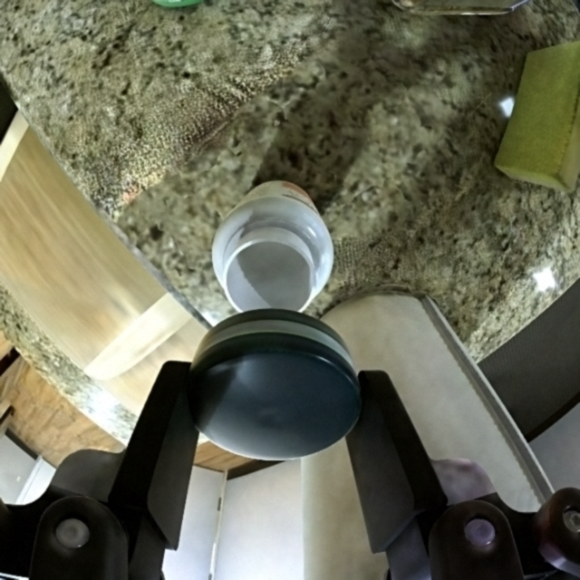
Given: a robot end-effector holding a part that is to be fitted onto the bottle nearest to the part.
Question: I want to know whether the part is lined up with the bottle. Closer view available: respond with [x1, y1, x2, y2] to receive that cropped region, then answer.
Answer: [120, 150, 470, 500]
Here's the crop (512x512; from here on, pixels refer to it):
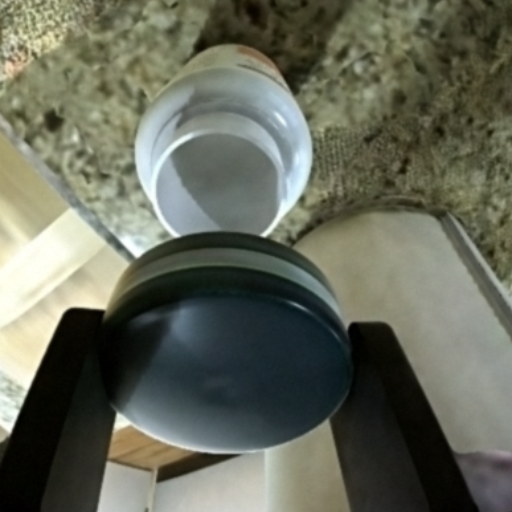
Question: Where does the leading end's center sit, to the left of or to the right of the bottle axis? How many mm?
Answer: 3.2 mm right
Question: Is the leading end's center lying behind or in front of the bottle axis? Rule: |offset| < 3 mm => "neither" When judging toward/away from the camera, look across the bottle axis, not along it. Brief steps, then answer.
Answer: Leading end at [224, 330], bottle at [218, 194]
Gap along the axis ≈ 34.3 mm
Pushed straight on, it lands at [229, 231]
Its miss has a component of 36.1 px away from the viewer
Scale that way ≈ 3.8 px/mm
Offset = 36.1 / 3.8 = 9.5 mm
Answer: behind
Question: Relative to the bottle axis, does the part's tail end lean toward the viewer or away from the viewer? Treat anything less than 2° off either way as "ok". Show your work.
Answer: Leading end at [224, 330]
10 mm back along its center line: [222, 373]
If it were straight, that would be at [222, 373]
The difference has a component of 0.1 px toward the viewer
At about 4.15 px/mm, that's 0.1 / 4.15 = 0.0 mm
Its tail end leans asin(0.0 / 10) = 0° that way
Answer: ok
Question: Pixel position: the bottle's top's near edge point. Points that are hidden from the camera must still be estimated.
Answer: [223, 127]
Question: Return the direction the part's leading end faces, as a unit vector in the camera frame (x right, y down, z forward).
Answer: [-0.02, -0.44, 0.90]
